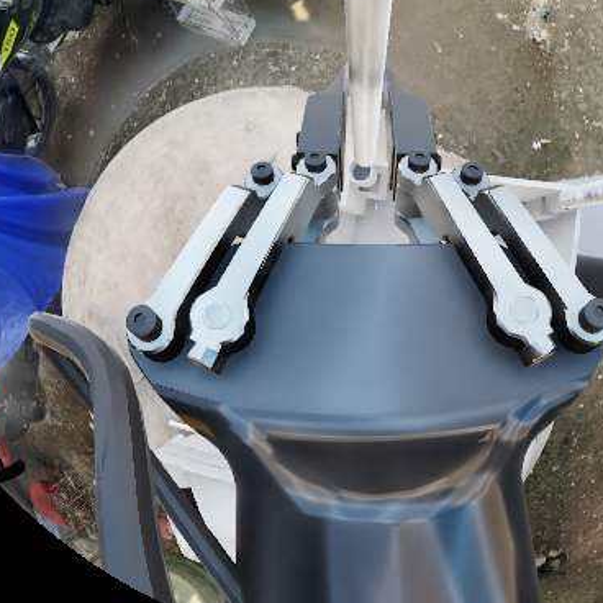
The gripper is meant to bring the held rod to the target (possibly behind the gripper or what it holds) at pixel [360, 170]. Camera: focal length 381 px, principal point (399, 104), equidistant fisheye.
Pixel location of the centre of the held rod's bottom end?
(364, 157)
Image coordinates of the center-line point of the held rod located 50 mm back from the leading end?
(364, 130)
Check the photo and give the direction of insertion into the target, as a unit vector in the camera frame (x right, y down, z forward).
[0.03, 0.30, 0.95]
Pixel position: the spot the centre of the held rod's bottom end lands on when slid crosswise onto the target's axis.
(358, 168)
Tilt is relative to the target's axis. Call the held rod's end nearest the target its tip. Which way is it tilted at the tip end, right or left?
left
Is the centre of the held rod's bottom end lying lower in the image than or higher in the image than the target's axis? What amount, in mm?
higher, 8.0 mm
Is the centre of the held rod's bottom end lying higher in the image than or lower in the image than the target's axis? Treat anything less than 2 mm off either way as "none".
higher
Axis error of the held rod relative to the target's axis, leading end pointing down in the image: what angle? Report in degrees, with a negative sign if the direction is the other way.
8
